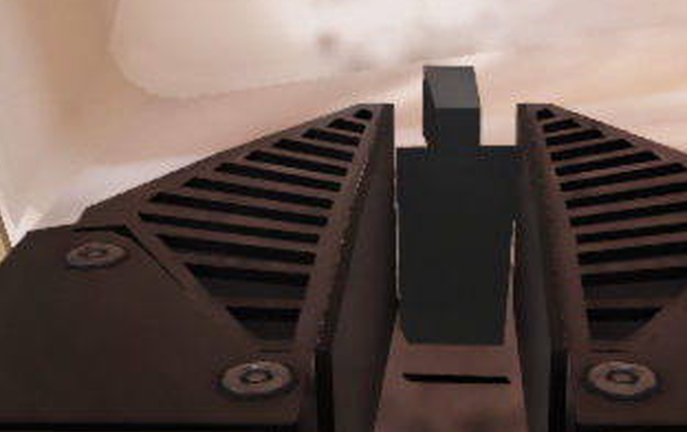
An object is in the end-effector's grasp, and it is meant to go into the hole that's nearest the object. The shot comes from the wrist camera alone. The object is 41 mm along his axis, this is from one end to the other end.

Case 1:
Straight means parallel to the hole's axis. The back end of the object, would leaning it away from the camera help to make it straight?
Yes

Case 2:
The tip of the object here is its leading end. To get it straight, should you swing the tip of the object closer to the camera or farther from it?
closer

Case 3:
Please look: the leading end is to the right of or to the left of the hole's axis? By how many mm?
left, 0.5 mm

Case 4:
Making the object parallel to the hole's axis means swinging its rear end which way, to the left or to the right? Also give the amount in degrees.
left, 1°

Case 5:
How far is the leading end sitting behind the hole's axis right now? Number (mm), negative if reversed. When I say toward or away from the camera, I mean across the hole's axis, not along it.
-2.0

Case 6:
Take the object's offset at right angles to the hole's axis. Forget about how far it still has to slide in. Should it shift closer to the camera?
No
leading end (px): (452, 346)
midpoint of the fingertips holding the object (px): (454, 211)
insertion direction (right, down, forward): [0.00, 0.92, 0.40]
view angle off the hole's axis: 59°
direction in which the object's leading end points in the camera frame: [-0.01, 0.80, 0.60]
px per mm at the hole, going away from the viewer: 3.8
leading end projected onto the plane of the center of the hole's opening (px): (452, 387)
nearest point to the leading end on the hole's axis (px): (456, 339)
